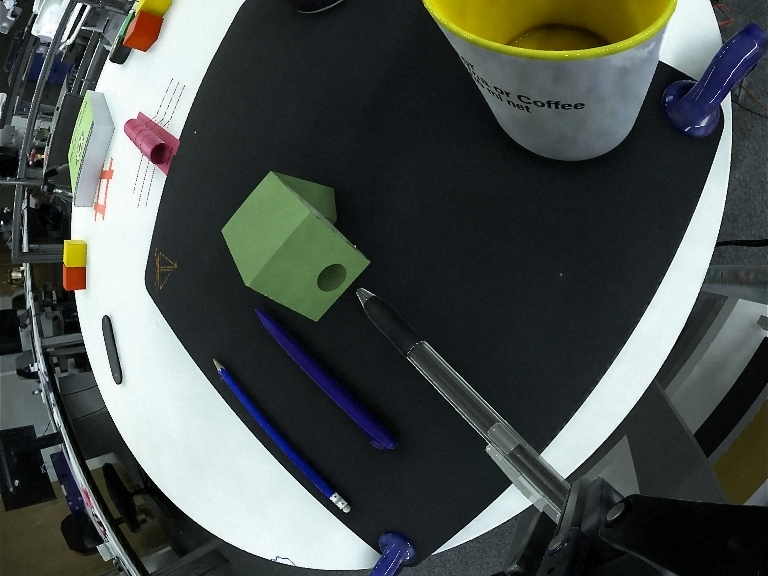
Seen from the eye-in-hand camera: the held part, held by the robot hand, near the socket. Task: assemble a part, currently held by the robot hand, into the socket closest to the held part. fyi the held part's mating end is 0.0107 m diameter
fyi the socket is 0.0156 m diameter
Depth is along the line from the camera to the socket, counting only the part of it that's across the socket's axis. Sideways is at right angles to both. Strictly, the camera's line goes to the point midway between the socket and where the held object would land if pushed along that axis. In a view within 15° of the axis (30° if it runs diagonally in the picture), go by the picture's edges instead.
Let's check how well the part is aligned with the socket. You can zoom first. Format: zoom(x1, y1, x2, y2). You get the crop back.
zoom(290, 240, 420, 370)
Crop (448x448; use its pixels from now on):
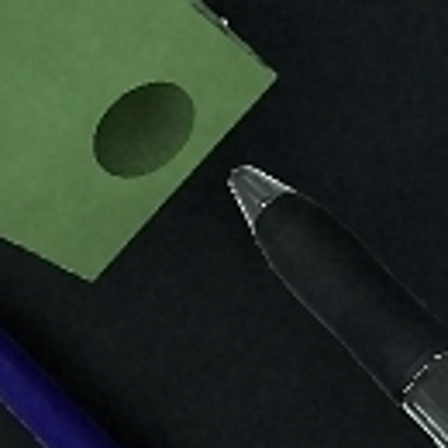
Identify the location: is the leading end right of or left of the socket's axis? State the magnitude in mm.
right, 5.8 mm
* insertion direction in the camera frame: [-0.55, -0.56, 0.62]
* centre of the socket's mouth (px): (145, 130)
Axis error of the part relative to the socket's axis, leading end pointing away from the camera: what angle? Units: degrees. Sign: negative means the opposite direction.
-5
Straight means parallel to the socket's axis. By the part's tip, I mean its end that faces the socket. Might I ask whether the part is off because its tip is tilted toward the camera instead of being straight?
Yes
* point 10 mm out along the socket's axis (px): (179, 171)
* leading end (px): (239, 174)
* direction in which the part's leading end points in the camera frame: [-0.60, -0.59, 0.55]
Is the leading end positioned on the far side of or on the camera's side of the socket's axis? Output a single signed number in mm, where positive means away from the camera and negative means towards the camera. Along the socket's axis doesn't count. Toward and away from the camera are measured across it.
4.1
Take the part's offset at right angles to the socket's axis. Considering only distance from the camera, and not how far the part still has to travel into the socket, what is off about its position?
It is too far from the camera
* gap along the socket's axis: 13.7 mm
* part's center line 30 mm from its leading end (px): (380, 323)
